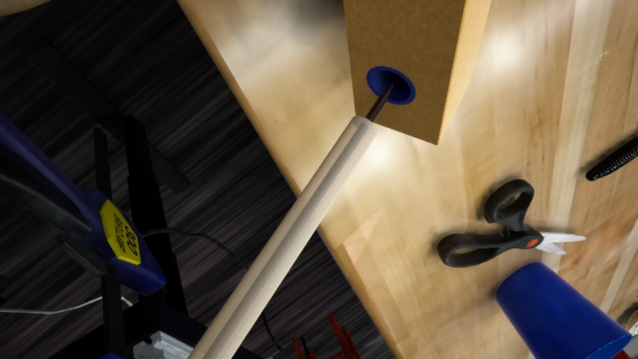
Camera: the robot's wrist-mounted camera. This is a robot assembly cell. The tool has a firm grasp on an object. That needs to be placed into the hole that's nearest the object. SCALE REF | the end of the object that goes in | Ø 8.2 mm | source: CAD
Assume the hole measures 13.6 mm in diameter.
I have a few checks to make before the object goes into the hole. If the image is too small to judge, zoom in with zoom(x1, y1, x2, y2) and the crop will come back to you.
zoom(330, 0, 530, 200)
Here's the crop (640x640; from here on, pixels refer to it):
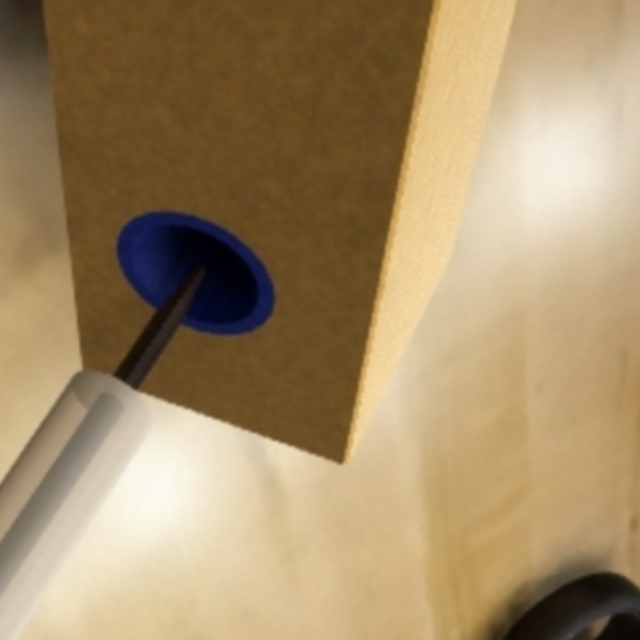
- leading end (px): (200, 269)
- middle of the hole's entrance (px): (194, 275)
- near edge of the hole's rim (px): (216, 237)
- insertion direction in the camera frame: [0.48, -0.80, 0.35]
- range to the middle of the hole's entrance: 13.7 cm
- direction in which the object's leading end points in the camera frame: [0.53, -0.78, 0.31]
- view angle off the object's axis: 56°
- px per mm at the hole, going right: 10.2
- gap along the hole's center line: 0.6 cm
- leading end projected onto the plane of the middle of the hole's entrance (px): (228, 221)
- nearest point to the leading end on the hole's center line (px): (167, 321)
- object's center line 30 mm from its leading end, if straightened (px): (46, 534)
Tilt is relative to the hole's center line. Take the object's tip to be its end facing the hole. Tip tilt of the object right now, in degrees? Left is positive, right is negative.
-3°
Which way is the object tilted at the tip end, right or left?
Right
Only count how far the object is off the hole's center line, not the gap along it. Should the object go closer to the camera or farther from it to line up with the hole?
Farther
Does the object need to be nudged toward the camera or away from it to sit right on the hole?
Away from it
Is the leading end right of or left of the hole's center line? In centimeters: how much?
0.0 cm
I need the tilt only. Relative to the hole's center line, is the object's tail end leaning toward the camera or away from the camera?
away
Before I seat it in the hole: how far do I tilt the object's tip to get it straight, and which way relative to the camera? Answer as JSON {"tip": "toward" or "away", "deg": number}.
{"tip": "away", "deg": 2}
